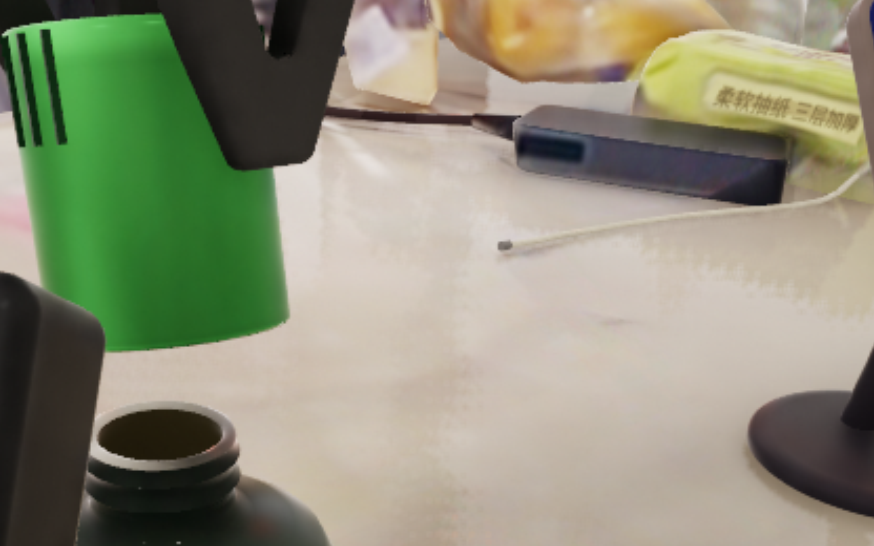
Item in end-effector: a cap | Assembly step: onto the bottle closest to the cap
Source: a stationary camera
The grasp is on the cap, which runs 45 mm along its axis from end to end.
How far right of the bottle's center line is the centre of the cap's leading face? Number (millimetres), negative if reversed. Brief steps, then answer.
Lower end at (172, 330), bottle at (160, 430)
Gap along the axis ≈ 21.1 mm
Pushed straight on, it lands at (177, 450)
Its miss has a component of 16.6 px right
Scale that way ≈ 6.21 px/mm
Offset = 16.6 / 6.21 = 2.7 mm
Answer: 2.7
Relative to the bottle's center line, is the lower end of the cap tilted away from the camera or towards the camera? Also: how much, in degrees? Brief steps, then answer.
If it were straight, the cap would be seen about 68° from end-on
It's seen about 82° from end-on
Its top leans 82 - 68 = 14° away from the camera, so its lower end points towards the camera
Answer: Towards, 14°
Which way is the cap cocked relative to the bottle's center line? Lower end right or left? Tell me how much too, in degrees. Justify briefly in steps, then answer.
Lower end at (172, 330)
30 mm back along its center line: (145, 132)
If it were straight, that would be at (164, 137)
The difference has a component of 18.7 px left
At about 7.01 px/mm, that's 18.7 / 7.01 = 2.7 mm
Its top leans asin(2.7 / 30) = 5° that way, so its lower end points right
Answer: Right, 5°
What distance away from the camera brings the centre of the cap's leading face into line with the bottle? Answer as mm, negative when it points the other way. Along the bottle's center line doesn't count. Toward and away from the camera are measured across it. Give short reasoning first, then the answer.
Lower end at (172, 330), bottle at (160, 430)
Gap along the axis ≈ 21.1 mm
Pushed straight on, it lands at (177, 450)
Its miss has a component of 21.2 px towards the camera
Scale that way ≈ 2.72 px/mm
Offset = 21.2 / 2.72 = 7.8 mm
Answer: 7.8
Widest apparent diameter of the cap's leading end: 241 px
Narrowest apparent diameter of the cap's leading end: 34 px
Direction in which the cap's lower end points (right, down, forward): [0.07, 0.96, 0.26]
